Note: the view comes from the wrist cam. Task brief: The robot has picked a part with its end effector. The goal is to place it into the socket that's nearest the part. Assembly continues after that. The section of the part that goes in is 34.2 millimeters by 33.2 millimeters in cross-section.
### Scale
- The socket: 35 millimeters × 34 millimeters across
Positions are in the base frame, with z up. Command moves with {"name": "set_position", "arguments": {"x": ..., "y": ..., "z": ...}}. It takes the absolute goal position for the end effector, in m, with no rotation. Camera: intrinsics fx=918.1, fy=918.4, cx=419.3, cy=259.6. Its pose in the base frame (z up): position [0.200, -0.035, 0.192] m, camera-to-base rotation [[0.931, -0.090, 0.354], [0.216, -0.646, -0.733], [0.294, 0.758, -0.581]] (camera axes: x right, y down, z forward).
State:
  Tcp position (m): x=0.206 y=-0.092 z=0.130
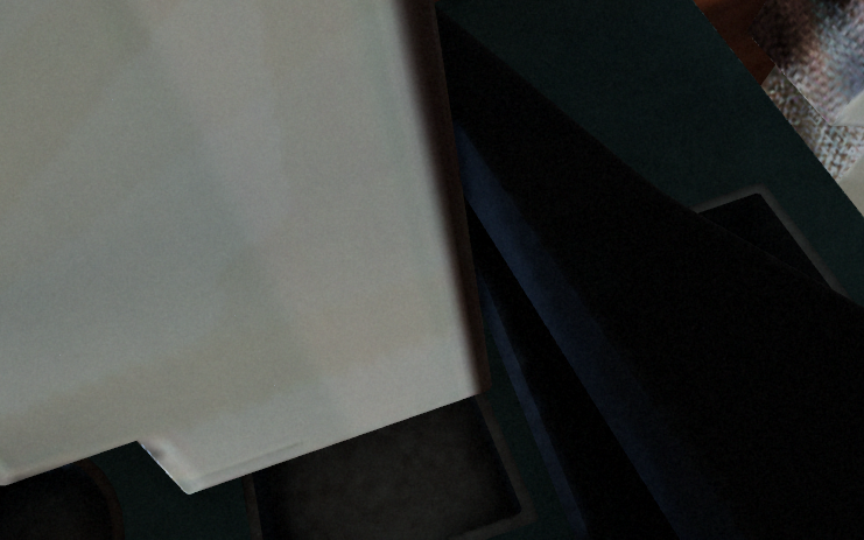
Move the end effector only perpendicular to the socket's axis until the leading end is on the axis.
{"name": "set_position", "arguments": {"x": 0.206, "y": -0.092, "z": 0.132}}
